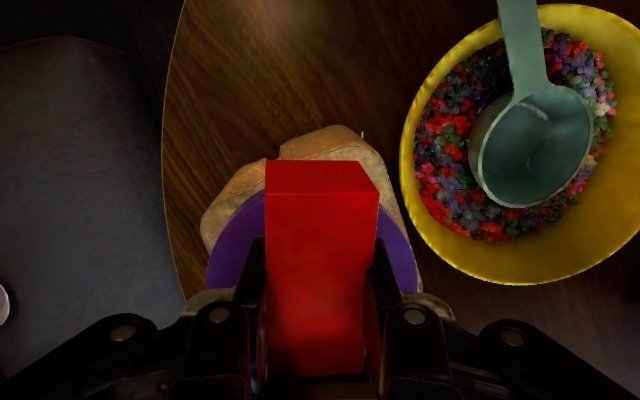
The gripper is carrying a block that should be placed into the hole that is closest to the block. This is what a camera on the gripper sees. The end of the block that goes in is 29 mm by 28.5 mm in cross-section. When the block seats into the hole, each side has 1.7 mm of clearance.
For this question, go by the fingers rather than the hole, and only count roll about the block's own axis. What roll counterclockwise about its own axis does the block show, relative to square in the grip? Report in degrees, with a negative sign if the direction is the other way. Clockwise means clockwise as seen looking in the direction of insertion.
6
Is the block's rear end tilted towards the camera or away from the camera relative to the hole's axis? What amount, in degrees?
Towards, 7°
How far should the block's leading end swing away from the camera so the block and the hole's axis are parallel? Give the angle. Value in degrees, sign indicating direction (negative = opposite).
-7
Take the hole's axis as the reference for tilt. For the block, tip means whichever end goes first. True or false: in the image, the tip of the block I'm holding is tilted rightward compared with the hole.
False
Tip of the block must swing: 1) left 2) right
2
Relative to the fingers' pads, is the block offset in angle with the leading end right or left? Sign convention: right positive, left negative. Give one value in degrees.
-1
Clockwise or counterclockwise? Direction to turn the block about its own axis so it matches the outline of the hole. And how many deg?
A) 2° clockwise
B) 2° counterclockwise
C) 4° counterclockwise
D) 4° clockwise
D
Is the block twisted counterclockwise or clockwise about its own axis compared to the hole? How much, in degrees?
Counterclockwise, 4°
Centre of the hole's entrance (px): x=317, y=351
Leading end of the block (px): x=311, y=344
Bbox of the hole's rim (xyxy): [263, 324, 373, 384]
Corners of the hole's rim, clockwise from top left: x=271, y=325, x=359, y=324, x=373, y=382, x=263, y=384
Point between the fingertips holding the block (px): x=318, y=262
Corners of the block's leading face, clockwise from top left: x=267, y=318, x=347, y=315, x=363, y=374, x=267, y=380
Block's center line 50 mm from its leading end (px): x=317, y=204
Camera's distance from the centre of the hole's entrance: 14.8 cm
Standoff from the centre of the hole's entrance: 2 mm
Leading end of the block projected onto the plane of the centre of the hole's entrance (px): x=311, y=351
